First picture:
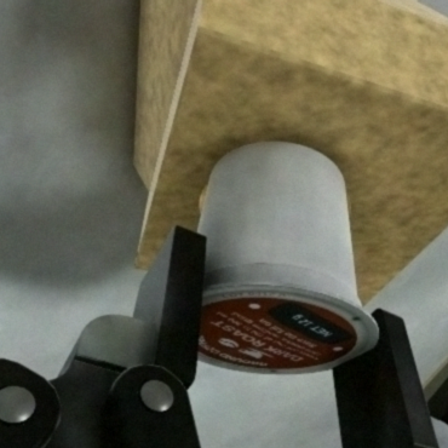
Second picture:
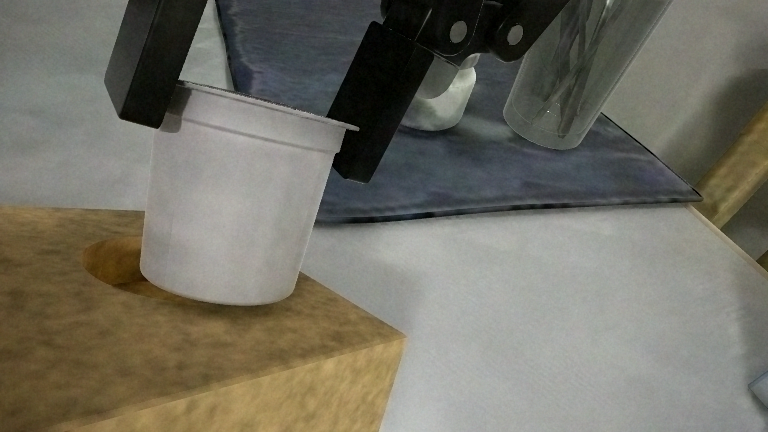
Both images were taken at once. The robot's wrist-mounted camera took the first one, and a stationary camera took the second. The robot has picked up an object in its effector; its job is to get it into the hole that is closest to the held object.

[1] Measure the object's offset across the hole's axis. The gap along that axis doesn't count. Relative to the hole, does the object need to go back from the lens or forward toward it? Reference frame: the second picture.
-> Back from the lens, 8.2 mm.

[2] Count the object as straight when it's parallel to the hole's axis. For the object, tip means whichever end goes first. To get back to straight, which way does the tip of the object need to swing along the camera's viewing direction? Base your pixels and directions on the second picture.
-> Away from the camera

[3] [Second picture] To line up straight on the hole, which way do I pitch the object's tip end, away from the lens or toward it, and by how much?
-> Away from the lens, 3°

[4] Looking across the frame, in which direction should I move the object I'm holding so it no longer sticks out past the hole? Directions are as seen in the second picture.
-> To the left.

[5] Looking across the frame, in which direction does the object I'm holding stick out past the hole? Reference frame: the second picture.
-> To the right.
